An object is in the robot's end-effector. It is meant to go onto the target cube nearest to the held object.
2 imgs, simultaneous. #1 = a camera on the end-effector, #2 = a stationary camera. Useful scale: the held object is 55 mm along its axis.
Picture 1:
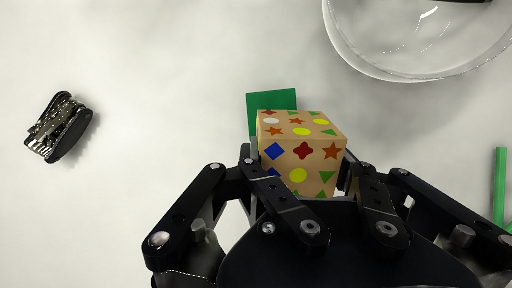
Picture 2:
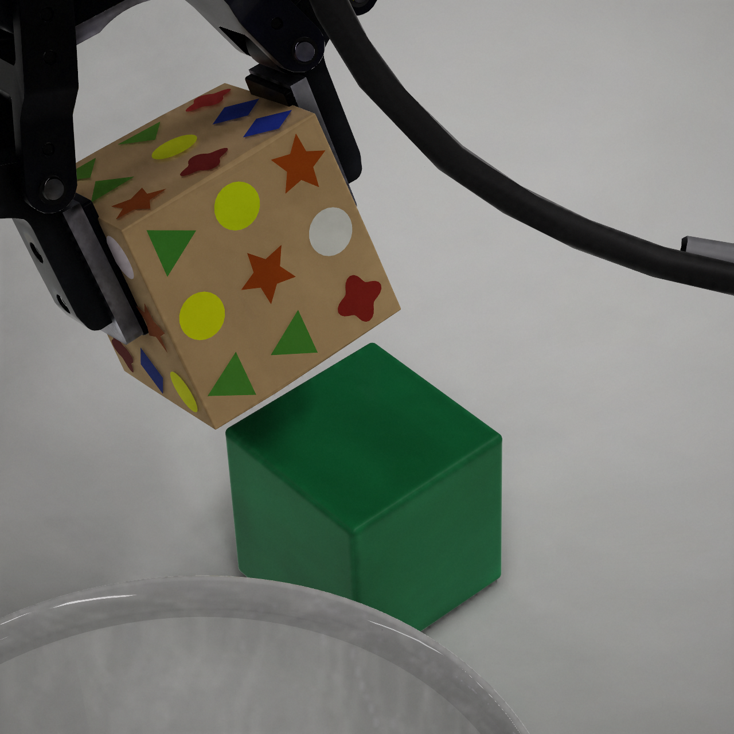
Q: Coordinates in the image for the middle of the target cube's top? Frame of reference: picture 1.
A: (271, 115)
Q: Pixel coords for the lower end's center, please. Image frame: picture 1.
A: (286, 138)
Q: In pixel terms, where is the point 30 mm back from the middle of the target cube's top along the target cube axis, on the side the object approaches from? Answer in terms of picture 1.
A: (270, 113)
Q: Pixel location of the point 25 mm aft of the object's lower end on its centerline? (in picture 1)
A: (291, 152)
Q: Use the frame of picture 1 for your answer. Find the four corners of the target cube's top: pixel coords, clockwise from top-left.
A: (244, 92), (295, 87), (299, 138), (249, 142)
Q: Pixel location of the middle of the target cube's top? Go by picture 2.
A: (362, 431)
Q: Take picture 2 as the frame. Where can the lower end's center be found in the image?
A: (263, 348)
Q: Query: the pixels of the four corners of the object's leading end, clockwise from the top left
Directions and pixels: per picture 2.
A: (127, 377), (305, 270), (405, 317), (216, 433)
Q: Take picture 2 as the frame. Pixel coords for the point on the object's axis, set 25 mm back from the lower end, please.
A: (223, 259)
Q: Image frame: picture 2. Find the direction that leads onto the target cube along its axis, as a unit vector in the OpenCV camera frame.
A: [0.03, 0.75, 0.67]
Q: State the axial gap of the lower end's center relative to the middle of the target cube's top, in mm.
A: 20
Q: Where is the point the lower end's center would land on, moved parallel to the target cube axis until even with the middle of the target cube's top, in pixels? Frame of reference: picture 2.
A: (267, 408)
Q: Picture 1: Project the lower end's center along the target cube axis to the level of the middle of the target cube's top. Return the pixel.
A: (285, 137)
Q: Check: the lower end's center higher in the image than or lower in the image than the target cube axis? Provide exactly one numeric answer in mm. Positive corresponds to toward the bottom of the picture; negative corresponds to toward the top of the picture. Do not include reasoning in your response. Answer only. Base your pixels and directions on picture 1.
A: +21
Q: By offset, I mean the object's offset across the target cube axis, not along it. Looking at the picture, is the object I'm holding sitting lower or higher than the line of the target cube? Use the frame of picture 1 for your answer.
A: lower
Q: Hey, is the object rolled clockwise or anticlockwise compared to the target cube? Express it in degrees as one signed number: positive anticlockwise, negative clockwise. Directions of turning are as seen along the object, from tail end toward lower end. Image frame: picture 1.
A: -9
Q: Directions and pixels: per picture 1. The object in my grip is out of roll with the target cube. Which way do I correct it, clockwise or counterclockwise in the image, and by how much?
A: Counterclockwise, by 9°.
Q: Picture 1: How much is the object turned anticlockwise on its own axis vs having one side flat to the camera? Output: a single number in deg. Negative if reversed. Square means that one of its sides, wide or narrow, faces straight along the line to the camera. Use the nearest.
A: -23
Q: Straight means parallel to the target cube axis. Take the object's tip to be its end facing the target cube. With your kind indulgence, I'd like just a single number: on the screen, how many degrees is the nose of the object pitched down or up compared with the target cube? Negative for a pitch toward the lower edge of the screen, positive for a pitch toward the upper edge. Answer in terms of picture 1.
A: +23°
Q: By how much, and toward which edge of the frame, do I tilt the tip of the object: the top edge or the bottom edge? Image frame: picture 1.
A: 23° toward the bottom edge
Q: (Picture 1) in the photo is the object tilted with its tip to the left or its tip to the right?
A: left
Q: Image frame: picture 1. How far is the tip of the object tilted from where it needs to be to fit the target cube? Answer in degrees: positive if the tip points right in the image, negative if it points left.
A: -7°
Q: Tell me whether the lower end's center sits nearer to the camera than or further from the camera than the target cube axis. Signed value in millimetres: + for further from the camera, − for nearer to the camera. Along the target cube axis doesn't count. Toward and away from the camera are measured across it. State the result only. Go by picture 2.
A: +11
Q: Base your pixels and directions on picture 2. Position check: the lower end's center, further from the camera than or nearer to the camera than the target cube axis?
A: Further
